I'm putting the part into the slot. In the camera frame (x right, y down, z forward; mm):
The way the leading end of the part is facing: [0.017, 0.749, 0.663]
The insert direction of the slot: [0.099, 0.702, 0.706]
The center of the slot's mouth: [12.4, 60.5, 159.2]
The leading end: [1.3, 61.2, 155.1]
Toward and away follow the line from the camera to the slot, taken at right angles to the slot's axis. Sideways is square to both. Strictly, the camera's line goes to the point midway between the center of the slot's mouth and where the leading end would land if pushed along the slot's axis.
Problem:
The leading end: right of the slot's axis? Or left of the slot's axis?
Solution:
Left

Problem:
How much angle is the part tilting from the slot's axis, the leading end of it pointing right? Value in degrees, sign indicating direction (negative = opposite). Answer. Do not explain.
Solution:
-5

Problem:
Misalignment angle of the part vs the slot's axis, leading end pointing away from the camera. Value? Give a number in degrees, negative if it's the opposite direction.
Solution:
-3

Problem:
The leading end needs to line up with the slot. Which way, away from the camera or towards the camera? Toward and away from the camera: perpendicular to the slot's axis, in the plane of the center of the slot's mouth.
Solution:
Away
